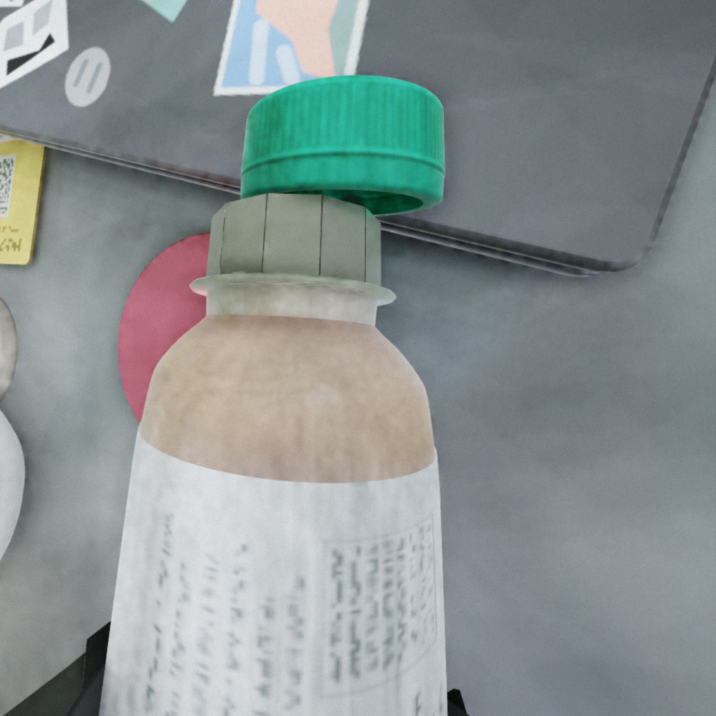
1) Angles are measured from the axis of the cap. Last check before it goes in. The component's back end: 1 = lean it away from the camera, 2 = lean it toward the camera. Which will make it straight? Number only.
1
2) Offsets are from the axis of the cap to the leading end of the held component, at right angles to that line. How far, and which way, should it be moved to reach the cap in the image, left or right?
9 mm right
